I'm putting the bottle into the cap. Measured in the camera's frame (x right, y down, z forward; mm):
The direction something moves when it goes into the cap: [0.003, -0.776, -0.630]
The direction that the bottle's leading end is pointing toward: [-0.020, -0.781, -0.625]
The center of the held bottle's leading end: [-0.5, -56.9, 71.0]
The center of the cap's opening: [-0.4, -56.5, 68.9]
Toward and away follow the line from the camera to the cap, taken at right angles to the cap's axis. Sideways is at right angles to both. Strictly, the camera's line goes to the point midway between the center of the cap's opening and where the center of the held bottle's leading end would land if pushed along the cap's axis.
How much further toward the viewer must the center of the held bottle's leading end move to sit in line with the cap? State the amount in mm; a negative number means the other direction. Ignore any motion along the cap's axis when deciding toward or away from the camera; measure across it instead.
1.9
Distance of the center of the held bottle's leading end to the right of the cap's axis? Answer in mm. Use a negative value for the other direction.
-0.1
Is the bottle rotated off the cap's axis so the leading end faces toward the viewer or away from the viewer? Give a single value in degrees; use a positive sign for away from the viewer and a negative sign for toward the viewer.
0
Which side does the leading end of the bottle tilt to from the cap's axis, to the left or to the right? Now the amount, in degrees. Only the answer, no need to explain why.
1 degree left
